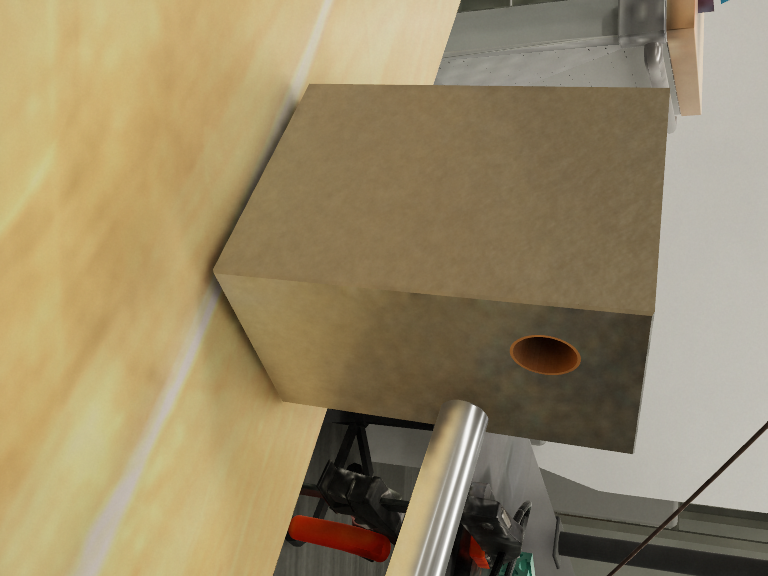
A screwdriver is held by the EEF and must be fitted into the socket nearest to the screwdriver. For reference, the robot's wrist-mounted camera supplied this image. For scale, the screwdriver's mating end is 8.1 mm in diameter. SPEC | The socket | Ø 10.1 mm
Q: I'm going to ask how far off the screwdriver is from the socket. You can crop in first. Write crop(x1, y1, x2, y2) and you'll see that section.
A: crop(280, 236, 620, 576)
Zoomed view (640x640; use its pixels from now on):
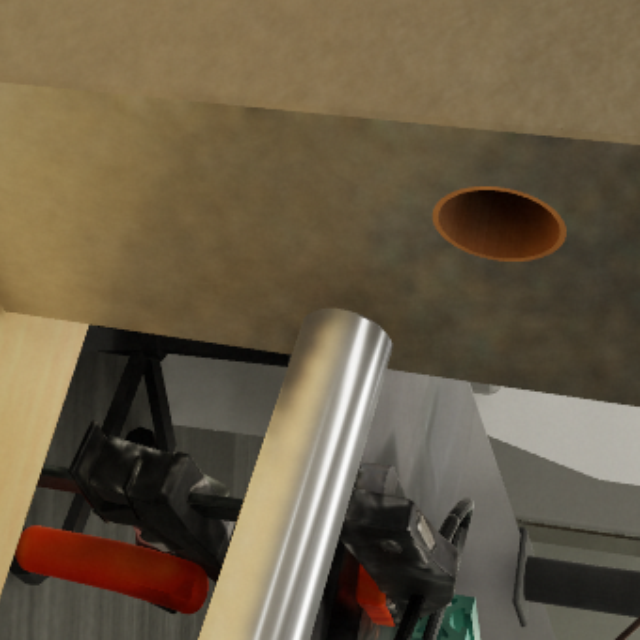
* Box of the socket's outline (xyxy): [438, 190, 560, 258]
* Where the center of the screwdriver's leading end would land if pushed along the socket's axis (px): (368, 245)
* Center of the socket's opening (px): (498, 225)
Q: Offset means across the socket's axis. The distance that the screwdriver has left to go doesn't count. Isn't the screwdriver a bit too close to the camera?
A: No
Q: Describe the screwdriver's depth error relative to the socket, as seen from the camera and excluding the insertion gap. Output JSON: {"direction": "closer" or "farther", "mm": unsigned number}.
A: {"direction": "farther", "mm": 7.5}
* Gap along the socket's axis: 8.8 mm
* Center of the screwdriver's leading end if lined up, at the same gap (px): (483, 314)
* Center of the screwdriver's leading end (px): (348, 330)
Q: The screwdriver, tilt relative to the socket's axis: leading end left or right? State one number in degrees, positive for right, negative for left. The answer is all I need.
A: +3.5
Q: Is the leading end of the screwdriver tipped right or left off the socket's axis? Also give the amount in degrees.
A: Right, 3.5°
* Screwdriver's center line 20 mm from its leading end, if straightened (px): (298, 551)
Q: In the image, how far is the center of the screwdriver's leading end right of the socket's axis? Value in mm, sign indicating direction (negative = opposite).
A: -10.6
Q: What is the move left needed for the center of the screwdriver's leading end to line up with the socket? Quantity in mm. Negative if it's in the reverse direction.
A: -10.6
